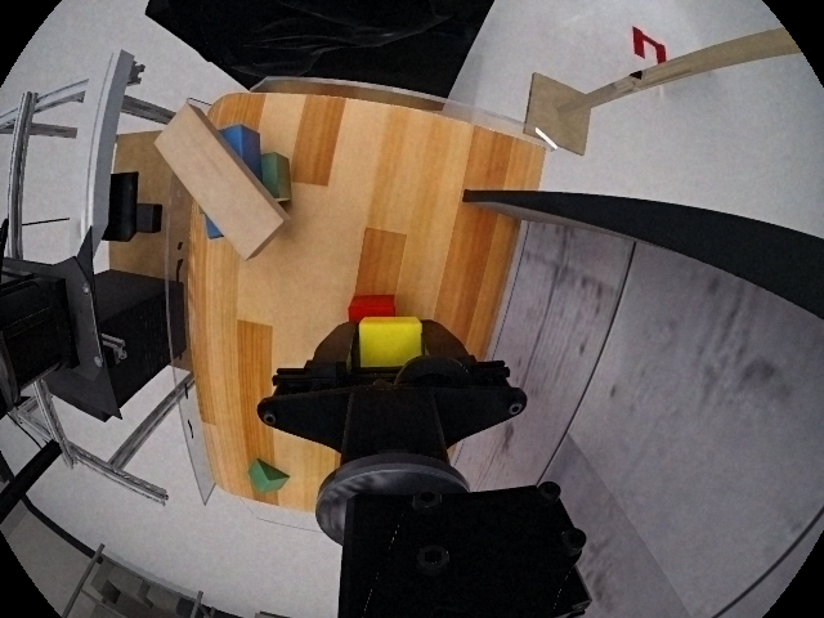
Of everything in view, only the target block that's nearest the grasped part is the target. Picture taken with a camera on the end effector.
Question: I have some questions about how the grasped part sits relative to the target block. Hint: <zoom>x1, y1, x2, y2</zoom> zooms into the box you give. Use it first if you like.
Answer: <zoom>310, 260, 470, 420</zoom>
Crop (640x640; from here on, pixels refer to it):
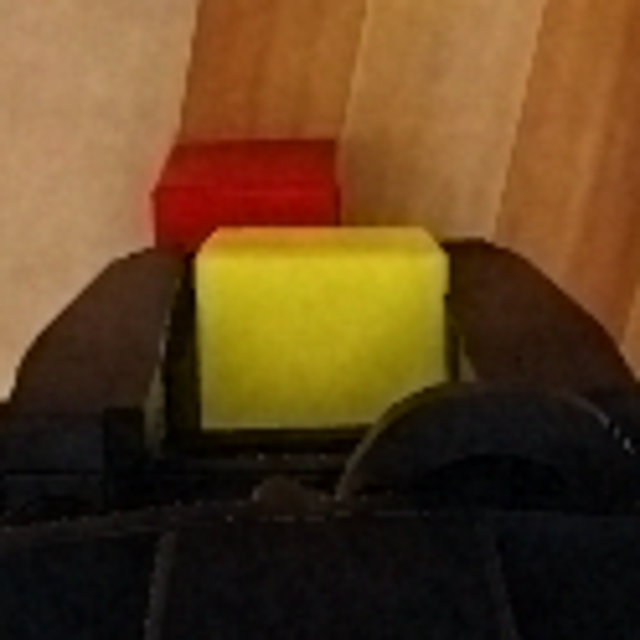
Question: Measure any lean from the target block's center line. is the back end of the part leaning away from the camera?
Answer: no
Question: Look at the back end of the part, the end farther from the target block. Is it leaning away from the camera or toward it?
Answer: Toward it
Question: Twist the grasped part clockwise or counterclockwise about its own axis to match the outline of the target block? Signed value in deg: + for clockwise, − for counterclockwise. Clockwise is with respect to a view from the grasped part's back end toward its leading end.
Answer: -2.2
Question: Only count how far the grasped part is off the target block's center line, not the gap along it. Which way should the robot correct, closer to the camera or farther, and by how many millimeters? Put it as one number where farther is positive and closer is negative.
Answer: +1.9 mm
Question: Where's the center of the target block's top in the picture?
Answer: x=249, y=274
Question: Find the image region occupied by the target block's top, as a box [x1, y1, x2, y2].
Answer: [149, 182, 345, 360]
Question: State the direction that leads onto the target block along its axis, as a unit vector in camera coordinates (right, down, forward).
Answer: [-0.08, -0.31, 0.95]
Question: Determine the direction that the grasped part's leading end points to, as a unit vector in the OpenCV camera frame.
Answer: [-0.08, -0.07, 0.99]
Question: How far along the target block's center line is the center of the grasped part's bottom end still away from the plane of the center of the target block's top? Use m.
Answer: 0.0259 m
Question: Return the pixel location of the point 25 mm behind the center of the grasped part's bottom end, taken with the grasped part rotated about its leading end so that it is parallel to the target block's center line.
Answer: x=322, y=413
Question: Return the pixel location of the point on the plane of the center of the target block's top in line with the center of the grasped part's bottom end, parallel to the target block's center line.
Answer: x=317, y=266
